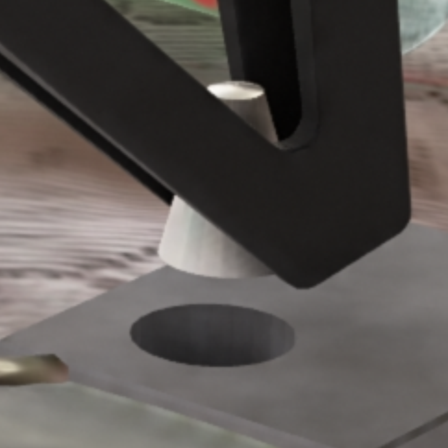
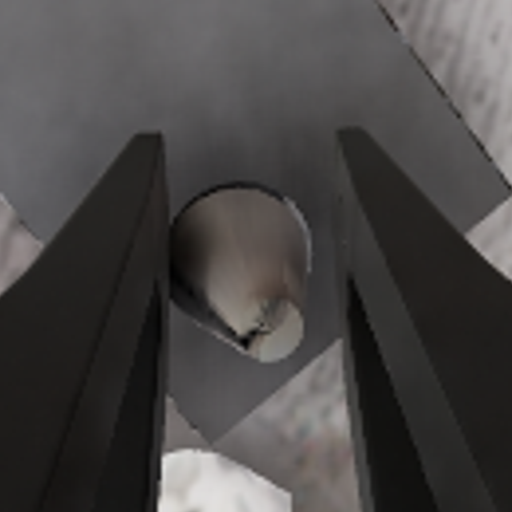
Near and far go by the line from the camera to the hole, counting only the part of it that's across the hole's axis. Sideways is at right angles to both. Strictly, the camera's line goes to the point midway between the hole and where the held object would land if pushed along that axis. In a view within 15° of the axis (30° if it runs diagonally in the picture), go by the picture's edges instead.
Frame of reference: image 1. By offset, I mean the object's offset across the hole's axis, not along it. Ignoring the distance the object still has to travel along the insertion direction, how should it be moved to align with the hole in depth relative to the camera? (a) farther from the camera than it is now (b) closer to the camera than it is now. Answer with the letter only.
b
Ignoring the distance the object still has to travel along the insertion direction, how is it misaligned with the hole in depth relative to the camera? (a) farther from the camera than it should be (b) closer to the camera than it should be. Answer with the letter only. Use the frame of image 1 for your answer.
a
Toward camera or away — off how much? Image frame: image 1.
2.5 mm away from the camera.
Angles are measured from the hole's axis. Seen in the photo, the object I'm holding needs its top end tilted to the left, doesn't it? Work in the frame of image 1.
No
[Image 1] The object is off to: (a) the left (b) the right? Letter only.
b
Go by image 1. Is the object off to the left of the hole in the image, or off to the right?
It's off to the right.
